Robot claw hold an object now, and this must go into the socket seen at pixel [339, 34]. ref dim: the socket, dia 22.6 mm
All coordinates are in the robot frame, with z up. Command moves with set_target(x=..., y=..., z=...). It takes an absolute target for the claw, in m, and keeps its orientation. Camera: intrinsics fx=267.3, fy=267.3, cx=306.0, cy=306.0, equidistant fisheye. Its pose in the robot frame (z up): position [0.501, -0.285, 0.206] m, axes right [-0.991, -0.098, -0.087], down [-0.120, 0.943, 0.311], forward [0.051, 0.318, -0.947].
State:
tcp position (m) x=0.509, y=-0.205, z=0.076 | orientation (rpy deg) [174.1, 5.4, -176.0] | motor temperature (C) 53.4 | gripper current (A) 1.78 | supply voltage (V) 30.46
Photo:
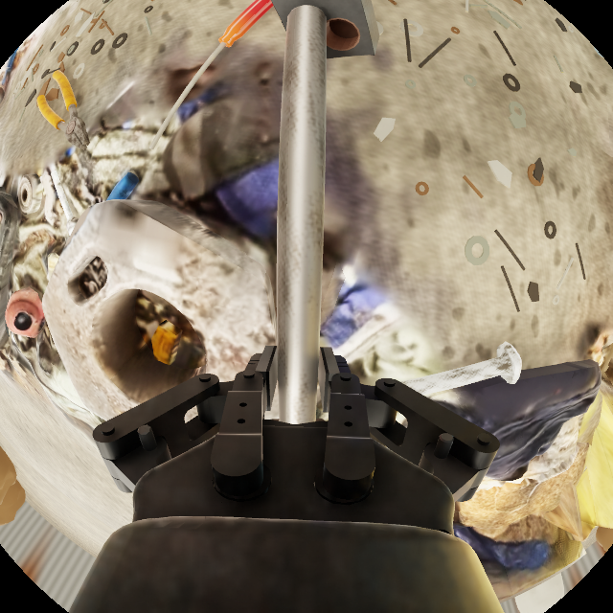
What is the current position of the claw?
x=0.509, y=-0.205, z=0.076
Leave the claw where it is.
set_target(x=0.509, y=-0.205, z=0.076)
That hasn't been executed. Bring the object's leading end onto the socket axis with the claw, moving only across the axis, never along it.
set_target(x=0.491, y=-0.196, z=0.065)
